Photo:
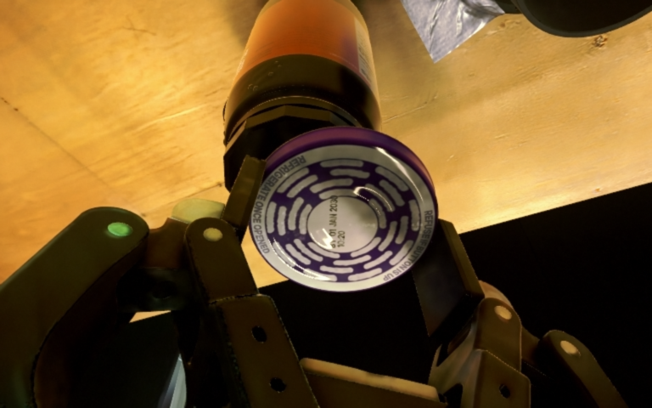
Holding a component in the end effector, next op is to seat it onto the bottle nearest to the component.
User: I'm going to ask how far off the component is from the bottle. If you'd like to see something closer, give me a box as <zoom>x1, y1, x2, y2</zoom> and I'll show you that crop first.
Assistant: <zoom>240, 0, 620, 380</zoom>
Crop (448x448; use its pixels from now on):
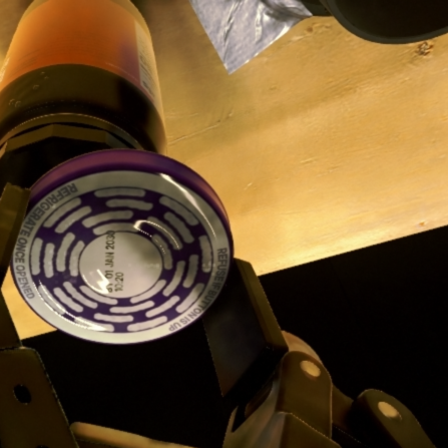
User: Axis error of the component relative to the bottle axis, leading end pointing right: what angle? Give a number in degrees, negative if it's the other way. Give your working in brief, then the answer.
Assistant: Leading end at (120, 249)
10 mm back along its center line: (120, 270)
If it were straight, that would be at (120, 274)
The difference has a component of 0.3 px left
At about 3.45 px/mm, that's 0.3 / 3.45 = 0.1 mm
Its back end leans asin(0.1 / 10) = 1° that way, so its leading end points right
Answer: 1
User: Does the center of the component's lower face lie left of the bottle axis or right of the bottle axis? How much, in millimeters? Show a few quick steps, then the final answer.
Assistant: Leading end at (120, 249), bottle at (69, 213)
Gap along the axis ≈ 17.1 mm
Pushed straight on, it lands at (118, 212)
Its miss has a component of 49.6 px right
Scale that way ≈ 3.0 px/mm
Offset = 49.6 / 3.0 = 16.5 mm
Answer: right, 16.5 mm
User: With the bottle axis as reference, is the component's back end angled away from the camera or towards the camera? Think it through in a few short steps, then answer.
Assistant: If it were straight, the component would be seen about 46° from end-on
It's seen about 36° from end-on
Its back end leans 46 - 36 = 10° towards the camera, so its leading end points away from the camera
Answer: towards
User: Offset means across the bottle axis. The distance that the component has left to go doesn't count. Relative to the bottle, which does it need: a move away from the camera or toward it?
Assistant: away
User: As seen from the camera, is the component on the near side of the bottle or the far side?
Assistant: near
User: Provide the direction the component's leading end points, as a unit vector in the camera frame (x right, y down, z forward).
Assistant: [0.01, -0.57, 0.82]
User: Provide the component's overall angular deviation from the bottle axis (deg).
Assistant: 11 degrees
